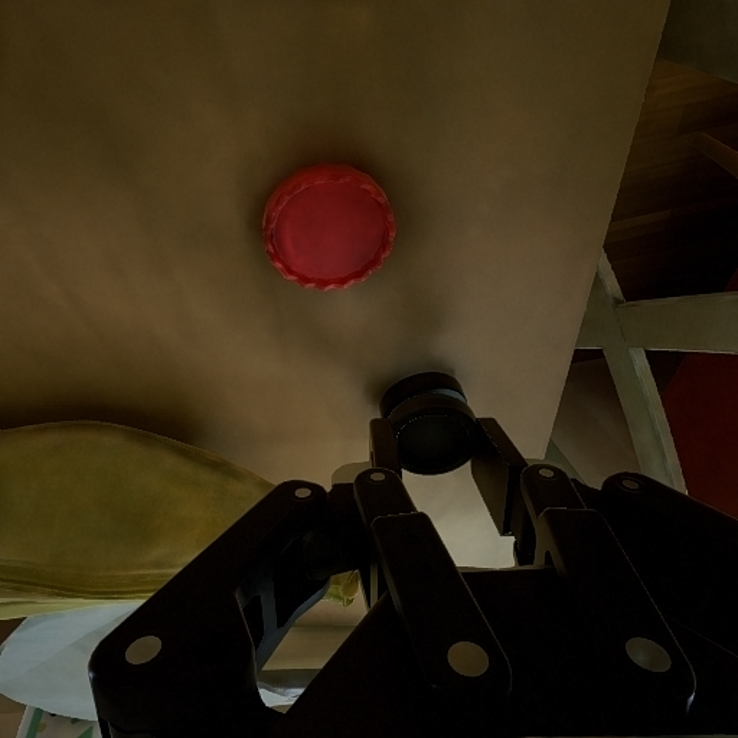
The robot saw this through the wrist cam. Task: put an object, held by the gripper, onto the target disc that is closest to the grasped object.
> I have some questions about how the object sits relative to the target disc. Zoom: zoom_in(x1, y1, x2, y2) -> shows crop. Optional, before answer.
zoom_in(330, 320, 510, 500)
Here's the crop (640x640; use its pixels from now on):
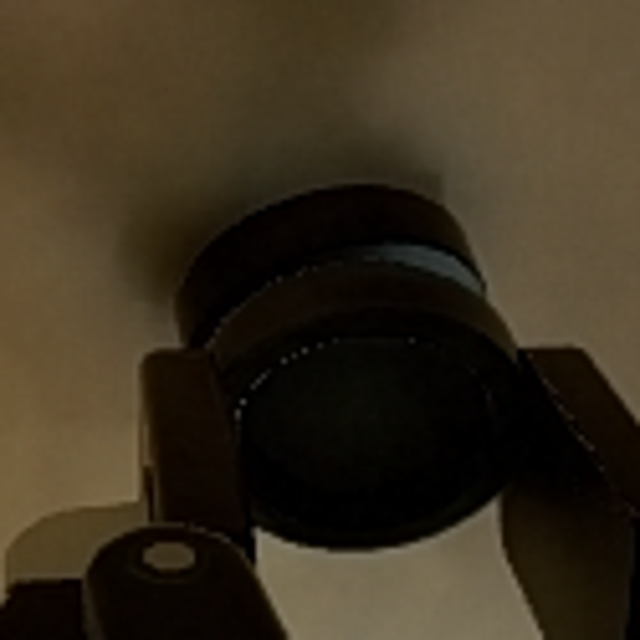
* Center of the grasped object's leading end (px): x=356, y=385
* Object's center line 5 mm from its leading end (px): x=362, y=420
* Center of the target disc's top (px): x=339, y=341
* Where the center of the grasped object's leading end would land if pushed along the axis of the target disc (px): x=336, y=322

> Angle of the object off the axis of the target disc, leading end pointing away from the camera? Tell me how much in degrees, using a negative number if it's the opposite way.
15
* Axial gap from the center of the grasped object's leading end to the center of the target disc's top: 7.7 mm

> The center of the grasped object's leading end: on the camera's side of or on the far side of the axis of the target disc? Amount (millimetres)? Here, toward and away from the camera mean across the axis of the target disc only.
Camera's side, 3.2 mm

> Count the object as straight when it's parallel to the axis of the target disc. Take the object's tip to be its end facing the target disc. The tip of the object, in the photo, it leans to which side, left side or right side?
right

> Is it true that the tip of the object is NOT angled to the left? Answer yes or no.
yes
